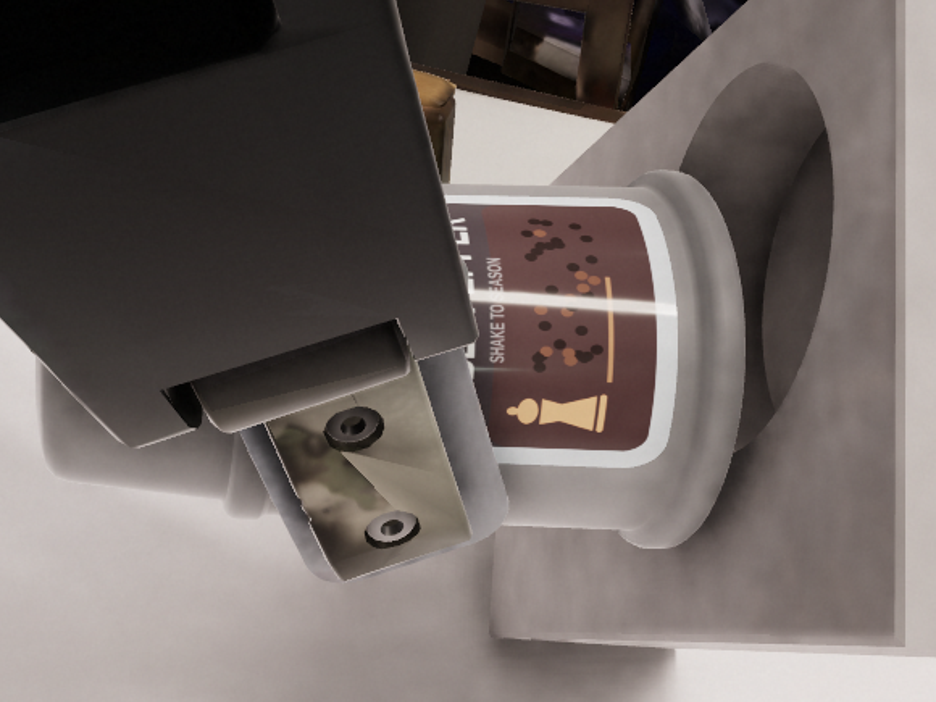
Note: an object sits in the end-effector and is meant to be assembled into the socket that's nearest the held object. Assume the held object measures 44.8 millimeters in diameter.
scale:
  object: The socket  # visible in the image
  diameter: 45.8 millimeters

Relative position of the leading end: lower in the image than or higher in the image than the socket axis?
Lower

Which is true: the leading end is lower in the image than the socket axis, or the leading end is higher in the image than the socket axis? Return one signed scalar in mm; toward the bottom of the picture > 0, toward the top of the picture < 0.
12.6
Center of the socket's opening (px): [731, 260]
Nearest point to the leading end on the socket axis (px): [706, 256]
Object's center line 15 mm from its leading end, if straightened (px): [551, 344]

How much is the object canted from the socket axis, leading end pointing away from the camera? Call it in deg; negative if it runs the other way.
-1
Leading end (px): [670, 359]
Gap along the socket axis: 3.2 mm
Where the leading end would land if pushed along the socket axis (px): [694, 362]
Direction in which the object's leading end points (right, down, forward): [0.96, 0.03, 0.29]
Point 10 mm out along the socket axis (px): [651, 247]
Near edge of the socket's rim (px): [828, 265]

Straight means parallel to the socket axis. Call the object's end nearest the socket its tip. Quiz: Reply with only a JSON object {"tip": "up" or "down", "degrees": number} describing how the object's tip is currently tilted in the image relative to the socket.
{"tip": "up", "degrees": 6}

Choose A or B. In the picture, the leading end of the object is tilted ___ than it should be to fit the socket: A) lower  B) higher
B

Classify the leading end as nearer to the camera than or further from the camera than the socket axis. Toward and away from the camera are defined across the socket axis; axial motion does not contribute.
Further
